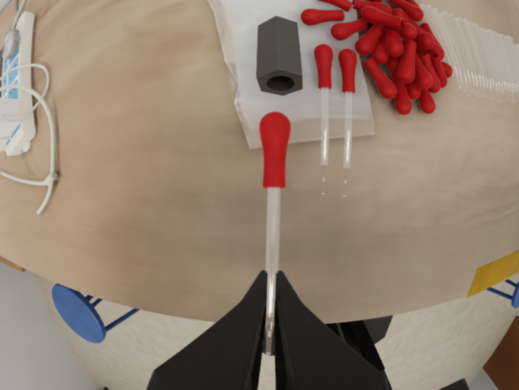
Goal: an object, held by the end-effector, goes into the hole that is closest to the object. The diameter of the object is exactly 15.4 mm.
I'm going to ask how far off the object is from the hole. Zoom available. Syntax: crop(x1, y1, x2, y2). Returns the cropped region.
crop(170, 0, 380, 210)
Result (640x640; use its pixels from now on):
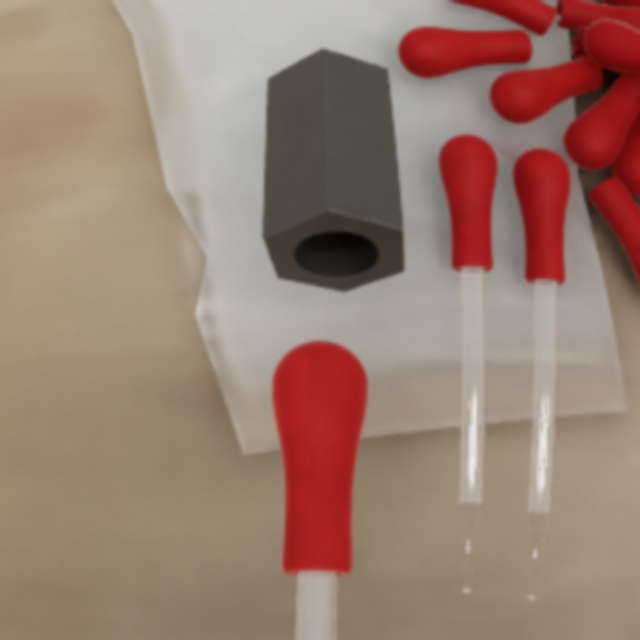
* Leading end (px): (320, 345)
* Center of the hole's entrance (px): (336, 255)
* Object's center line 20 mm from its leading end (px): (319, 461)
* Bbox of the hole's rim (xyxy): [293, 231, 379, 276]
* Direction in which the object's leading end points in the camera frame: [0.03, -1.00, 0.09]
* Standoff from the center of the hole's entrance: 24.1 mm
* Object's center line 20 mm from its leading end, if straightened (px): (320, 461)
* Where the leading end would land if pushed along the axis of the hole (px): (319, 226)
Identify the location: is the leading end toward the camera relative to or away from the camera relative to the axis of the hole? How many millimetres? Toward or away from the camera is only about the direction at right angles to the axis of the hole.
Toward, 9.5 mm
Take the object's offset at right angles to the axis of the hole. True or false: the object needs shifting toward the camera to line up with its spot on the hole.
False
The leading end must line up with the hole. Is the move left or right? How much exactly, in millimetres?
Right, 3.1 mm
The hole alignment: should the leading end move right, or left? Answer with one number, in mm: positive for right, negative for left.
3.1
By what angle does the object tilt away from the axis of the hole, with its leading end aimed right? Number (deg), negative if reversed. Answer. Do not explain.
1
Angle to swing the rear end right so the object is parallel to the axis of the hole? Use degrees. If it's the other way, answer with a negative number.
1
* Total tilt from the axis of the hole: 1 degree
